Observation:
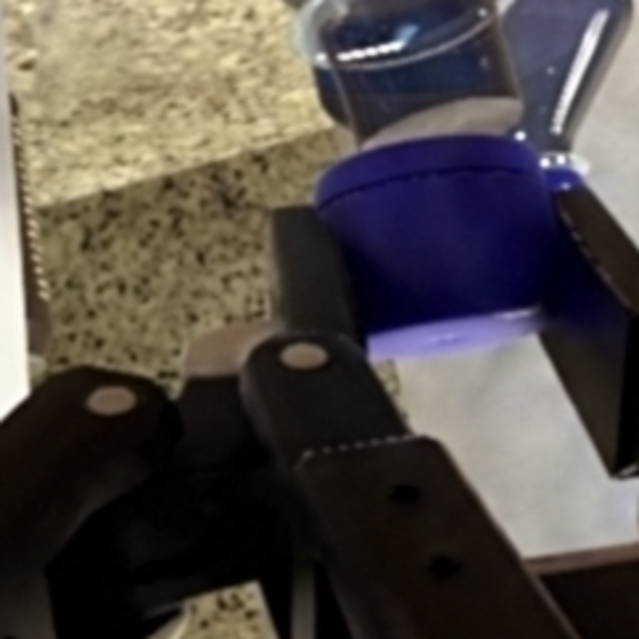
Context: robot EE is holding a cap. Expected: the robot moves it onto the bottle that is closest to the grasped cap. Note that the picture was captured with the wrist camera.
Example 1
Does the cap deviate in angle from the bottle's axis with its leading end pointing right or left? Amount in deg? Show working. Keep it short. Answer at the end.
Leading end at (425,171)
20 mm back along its center line: (445,324)
If it were straight, that would be at (467,319)
The difference has a component of 22.6 px left
At about 8.17 px/mm, that's 22.6 / 8.17 = 2.8 mm
Its tail end leans asin(2.8 / 20) = 8° that way, so its leading end points right
Final answer: right, 8 deg
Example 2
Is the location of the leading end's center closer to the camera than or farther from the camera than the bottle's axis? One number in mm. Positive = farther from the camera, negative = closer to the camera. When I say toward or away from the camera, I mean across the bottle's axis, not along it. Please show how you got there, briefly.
Leading end at (425,171), bottle at (442,134)
Gap along the axis ≈ 6.0 mm
Pushed straight on, it lands at (413,128)
Its miss has a component of 15.0 px closer to the camera
Scale that way ≈ 2.41 px/mm
Offset = 15.0 / 2.41 = 6.2 mm
Final answer: -6.2
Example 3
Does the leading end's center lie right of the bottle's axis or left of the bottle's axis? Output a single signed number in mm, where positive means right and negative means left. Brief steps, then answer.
Leading end at (425,171), bottle at (442,134)
Gap along the axis ≈ 6.0 mm
Pushed straight on, it lands at (413,128)
Its miss has a component of 26.2 px left
Scale that way ≈ 7.63 px/mm
Offset = 26.2 / 7.63 = 3.4 mm
Final answer: -3.4
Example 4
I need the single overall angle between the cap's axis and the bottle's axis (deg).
8 deg
